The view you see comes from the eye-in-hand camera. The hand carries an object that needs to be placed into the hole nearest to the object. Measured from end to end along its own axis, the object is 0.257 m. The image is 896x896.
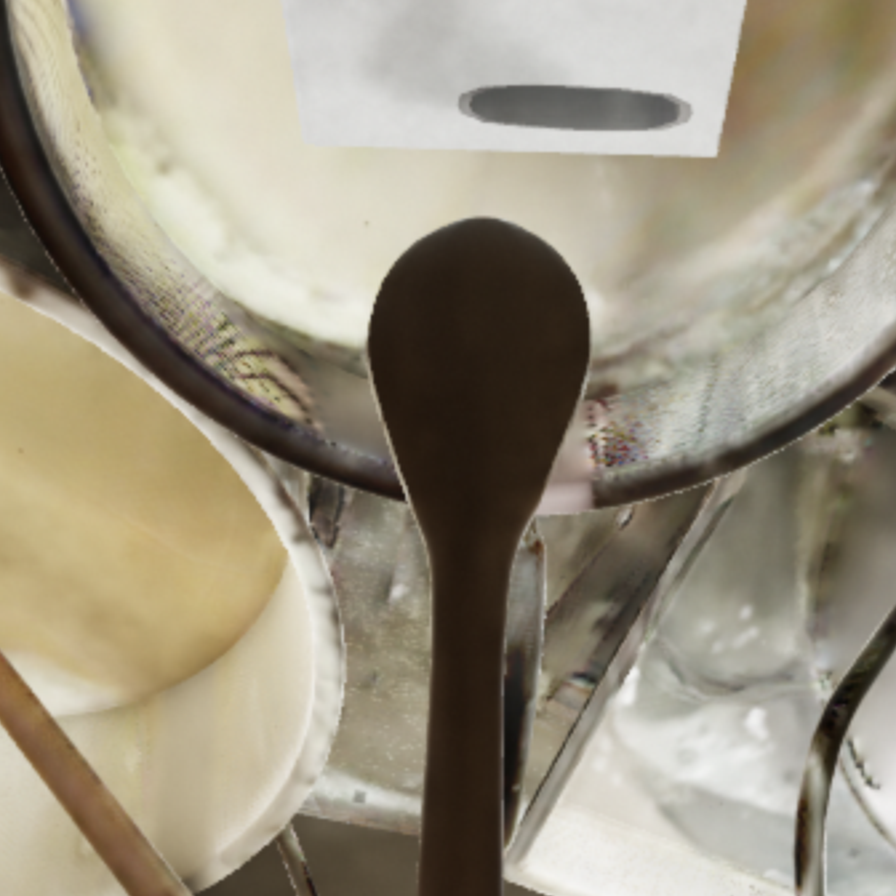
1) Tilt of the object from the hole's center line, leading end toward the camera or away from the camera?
away
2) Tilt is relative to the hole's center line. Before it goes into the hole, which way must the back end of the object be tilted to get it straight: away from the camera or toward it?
The back end must be tilted 5° away from the camera.
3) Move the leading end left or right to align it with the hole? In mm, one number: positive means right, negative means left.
16.3
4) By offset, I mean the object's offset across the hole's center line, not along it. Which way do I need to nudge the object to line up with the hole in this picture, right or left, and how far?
Right, 16.3 mm
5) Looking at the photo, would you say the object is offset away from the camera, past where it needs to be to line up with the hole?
Yes
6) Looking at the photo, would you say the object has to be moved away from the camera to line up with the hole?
No
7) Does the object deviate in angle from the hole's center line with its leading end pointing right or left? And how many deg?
left, 1°
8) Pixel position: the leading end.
(484, 224)
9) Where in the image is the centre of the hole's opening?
(575, 108)
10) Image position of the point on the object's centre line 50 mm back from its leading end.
(478, 433)
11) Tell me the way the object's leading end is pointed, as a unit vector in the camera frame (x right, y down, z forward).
[0.01, -0.84, 0.54]
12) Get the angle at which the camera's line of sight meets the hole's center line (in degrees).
41°
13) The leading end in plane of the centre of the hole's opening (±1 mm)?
no
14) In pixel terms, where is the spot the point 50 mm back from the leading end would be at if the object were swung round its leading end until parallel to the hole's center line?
(473, 450)
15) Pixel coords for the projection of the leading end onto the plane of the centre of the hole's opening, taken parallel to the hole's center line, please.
(488, 118)
